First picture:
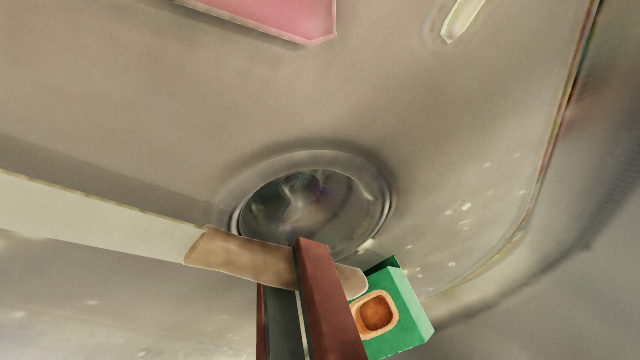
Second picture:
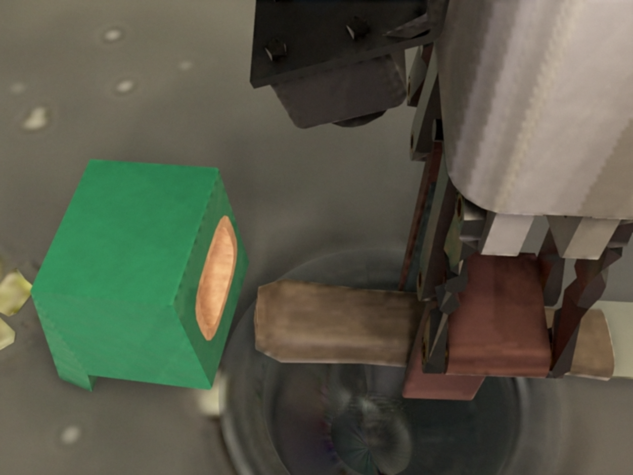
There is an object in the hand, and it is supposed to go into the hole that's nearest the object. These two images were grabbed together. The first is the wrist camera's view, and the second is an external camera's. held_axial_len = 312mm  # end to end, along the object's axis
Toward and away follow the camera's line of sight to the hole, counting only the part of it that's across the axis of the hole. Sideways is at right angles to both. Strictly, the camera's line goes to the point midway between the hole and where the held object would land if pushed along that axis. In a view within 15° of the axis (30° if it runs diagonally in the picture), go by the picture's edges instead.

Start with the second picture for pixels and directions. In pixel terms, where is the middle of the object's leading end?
(253, 317)
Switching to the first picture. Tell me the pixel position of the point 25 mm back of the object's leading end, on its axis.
(332, 280)
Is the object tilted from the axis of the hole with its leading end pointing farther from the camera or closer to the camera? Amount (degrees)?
14 degrees closer
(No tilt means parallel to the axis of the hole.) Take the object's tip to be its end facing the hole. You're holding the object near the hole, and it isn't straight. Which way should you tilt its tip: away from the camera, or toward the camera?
away
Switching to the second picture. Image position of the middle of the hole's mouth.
(217, 277)
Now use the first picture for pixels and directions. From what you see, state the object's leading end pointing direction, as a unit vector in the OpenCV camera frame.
[0.72, 0.42, 0.55]
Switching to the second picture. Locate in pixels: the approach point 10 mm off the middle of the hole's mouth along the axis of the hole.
(251, 280)
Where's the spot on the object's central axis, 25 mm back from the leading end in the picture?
(337, 323)
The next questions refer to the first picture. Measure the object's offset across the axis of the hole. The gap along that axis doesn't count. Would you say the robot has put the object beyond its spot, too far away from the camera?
Yes
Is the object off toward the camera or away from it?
away
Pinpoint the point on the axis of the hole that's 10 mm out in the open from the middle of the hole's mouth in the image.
(365, 316)
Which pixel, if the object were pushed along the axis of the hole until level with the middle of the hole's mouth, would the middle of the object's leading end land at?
(362, 286)
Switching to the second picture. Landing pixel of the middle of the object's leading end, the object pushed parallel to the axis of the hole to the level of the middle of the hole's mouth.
(228, 314)
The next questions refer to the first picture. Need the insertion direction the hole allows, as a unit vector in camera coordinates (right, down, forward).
[0.52, 0.35, 0.78]
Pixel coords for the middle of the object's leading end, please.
(357, 287)
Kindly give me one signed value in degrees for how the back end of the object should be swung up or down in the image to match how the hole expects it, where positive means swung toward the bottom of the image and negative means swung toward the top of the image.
+12°
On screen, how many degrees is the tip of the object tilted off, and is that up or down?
12°, down
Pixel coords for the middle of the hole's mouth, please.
(371, 314)
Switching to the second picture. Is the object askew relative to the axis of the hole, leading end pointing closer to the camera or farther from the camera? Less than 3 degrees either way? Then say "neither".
Closer
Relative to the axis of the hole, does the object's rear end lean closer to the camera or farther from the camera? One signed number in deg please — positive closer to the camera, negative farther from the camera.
-18
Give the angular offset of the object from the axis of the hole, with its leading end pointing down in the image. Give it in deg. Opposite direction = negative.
1
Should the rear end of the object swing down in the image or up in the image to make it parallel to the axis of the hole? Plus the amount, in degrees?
1 degree down
